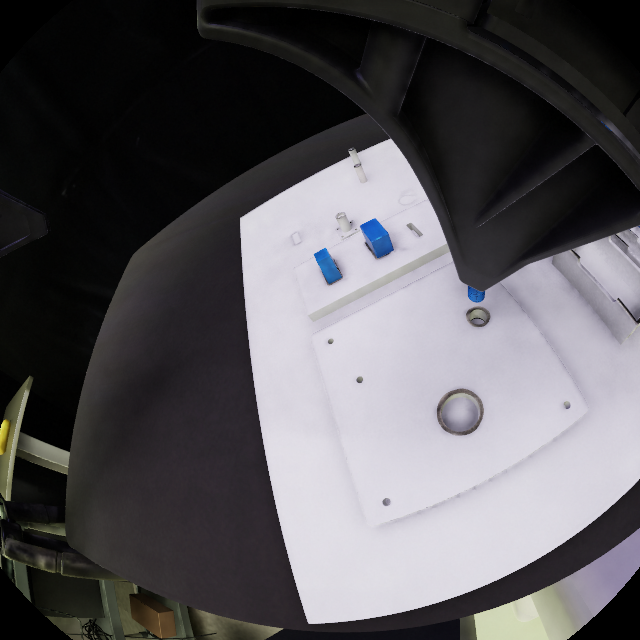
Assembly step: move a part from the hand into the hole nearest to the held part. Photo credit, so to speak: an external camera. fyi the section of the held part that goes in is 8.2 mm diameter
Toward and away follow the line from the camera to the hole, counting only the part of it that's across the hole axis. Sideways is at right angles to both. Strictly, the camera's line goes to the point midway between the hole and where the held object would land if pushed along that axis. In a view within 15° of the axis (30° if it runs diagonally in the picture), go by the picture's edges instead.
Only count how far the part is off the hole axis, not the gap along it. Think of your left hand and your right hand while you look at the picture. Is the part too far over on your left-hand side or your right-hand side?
It's too far over on the left-hand side.
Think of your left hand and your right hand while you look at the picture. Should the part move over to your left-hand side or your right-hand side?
It should move over to the right-hand side.
